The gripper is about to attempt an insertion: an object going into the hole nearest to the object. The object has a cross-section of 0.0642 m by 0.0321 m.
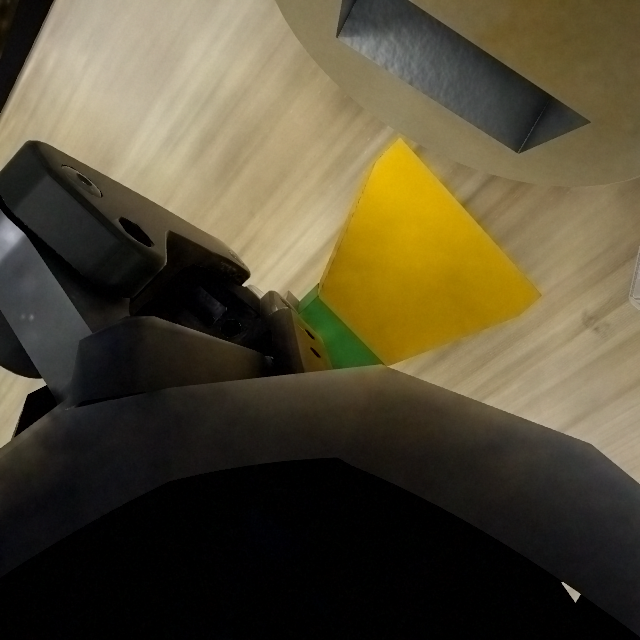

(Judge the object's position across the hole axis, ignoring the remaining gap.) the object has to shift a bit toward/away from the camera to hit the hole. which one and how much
toward, 28.5 mm
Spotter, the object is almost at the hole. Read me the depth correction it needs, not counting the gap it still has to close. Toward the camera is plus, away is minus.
+28.5 mm
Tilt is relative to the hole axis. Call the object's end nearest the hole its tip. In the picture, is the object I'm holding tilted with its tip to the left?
No
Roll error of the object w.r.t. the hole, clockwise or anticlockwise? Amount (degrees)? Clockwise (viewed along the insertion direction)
1 degree anticlockwise
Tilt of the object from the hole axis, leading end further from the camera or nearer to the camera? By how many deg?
1 degree nearer
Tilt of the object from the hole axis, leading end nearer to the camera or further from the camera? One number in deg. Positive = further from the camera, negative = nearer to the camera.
-1
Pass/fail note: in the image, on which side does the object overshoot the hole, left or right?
Right
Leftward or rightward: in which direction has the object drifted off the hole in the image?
Rightward
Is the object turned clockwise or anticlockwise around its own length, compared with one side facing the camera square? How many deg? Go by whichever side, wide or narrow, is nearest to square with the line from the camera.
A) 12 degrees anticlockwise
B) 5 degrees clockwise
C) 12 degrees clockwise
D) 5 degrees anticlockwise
C
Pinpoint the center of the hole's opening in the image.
(449, 75)
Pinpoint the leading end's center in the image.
(457, 220)
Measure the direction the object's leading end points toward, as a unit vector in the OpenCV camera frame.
[0.71, -0.69, -0.16]
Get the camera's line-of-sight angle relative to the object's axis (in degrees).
77
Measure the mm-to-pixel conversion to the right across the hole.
3.8
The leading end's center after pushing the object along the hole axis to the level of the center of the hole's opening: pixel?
(496, 151)
